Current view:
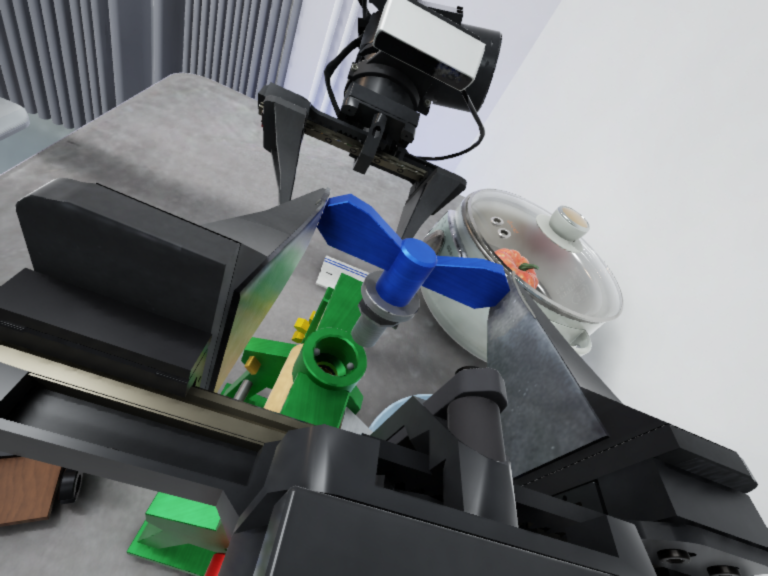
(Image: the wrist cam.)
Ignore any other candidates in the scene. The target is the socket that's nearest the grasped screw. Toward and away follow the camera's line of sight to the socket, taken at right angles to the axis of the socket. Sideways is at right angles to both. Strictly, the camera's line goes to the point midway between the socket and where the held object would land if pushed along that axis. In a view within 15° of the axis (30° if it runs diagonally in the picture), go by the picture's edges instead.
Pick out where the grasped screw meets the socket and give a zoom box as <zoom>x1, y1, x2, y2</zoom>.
<zoom>300, 260, 460, 420</zoom>
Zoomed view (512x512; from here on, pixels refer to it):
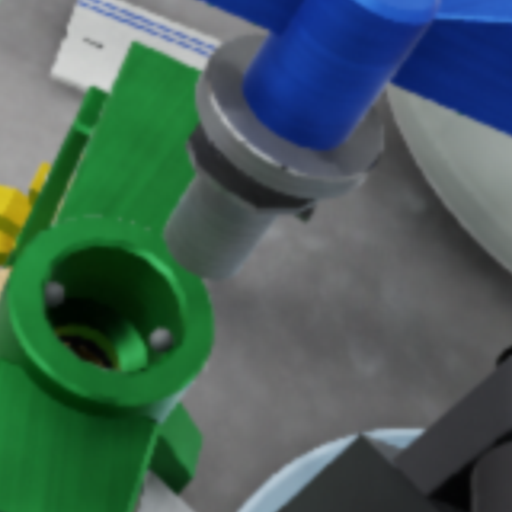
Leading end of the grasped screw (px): (200, 250)
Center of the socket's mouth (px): (115, 302)
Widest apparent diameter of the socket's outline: 144 px
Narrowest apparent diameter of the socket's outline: 118 px
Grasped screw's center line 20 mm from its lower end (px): (262, 157)
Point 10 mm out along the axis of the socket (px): (139, 264)
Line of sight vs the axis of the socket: 36 degrees
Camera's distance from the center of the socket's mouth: 16.6 cm
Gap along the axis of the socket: 1.08 cm
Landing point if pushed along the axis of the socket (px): (172, 291)
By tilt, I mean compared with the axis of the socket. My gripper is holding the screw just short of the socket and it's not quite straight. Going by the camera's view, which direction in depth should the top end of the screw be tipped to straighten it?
Toward the camera
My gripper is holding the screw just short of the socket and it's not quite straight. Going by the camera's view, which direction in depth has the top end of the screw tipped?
Away from the camera
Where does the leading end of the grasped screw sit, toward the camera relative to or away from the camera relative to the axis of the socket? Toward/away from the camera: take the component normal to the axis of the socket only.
Away
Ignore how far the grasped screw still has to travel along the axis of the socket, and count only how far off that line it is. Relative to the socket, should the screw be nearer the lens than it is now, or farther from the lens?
Nearer
